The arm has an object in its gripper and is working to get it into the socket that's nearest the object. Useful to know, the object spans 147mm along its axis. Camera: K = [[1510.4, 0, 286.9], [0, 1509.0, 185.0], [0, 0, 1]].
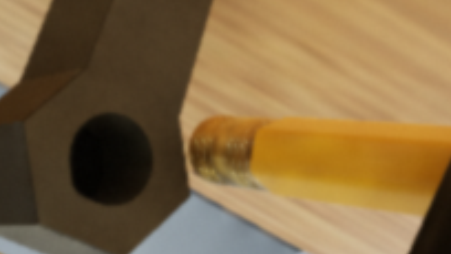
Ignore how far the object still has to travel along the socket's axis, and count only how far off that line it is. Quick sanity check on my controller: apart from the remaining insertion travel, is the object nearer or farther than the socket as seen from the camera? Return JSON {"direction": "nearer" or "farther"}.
{"direction": "farther"}

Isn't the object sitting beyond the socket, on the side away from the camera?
Yes

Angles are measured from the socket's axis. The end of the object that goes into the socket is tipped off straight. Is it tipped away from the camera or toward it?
away

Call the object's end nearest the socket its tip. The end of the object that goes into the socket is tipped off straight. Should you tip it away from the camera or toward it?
toward

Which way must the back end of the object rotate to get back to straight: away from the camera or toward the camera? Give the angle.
Away from the camera, 3.8°

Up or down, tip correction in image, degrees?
Down 5.3°

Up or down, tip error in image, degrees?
Up 5.3°

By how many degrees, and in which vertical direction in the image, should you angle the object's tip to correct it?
5.3° down
